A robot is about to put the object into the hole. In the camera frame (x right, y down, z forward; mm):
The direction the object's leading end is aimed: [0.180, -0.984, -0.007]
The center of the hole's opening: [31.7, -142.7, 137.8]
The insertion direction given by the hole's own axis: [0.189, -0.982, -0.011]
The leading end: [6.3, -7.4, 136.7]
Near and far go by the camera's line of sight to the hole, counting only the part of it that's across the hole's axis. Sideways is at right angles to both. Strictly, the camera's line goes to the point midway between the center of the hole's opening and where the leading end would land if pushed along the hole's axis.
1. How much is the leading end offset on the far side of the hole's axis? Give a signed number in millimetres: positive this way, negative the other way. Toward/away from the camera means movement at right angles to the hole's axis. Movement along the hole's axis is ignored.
-2.7
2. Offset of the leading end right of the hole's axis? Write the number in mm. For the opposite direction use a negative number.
0.7
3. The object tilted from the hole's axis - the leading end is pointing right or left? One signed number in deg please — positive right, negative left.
-1
